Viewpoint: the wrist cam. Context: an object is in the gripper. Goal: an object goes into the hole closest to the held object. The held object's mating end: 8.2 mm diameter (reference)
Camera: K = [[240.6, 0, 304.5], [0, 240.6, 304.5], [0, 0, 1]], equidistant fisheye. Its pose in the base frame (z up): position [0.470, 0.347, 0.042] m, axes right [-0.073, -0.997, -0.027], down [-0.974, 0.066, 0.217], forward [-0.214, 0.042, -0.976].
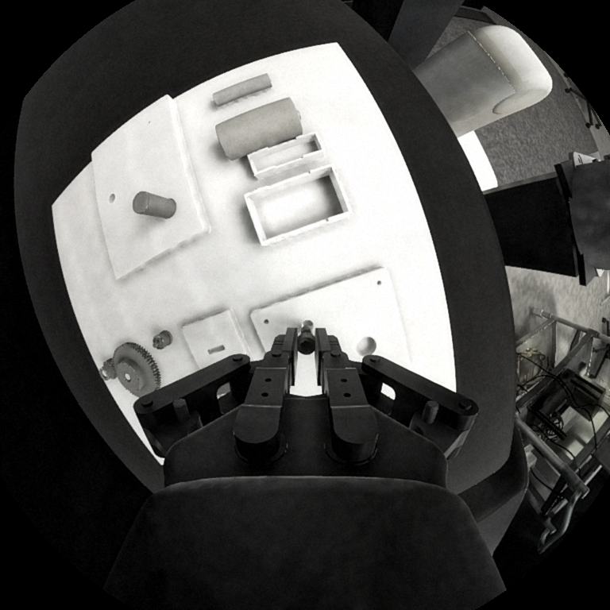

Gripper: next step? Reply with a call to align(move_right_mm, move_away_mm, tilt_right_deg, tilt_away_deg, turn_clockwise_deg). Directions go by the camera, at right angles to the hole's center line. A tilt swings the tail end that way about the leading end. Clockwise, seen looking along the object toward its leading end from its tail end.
align(0.3, -1.6, 0, -3, 0)

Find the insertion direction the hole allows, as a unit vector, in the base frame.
[0.00, 0.00, -1.00]

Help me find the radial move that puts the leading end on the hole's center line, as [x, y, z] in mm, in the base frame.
[1.5, -0.5, 0.0]

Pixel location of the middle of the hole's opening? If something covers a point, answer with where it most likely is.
(307, 325)

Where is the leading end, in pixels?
(307, 329)

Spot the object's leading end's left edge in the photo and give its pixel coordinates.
(301, 329)

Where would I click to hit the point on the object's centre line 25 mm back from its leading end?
(306, 344)

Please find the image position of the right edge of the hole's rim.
(313, 325)

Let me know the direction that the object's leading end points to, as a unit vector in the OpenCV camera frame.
[0.03, -0.27, 0.96]

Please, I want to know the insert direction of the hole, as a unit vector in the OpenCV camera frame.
[0.03, -0.22, 0.98]

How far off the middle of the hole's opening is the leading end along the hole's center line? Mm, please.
Unclear from this far: roughly 0 to 12 mm. A closer look would settle it.

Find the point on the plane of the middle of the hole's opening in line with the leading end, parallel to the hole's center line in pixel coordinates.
(307, 327)

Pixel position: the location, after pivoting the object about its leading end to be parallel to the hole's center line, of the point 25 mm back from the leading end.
(306, 342)

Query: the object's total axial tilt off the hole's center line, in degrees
3°

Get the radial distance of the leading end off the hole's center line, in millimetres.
1.6 mm
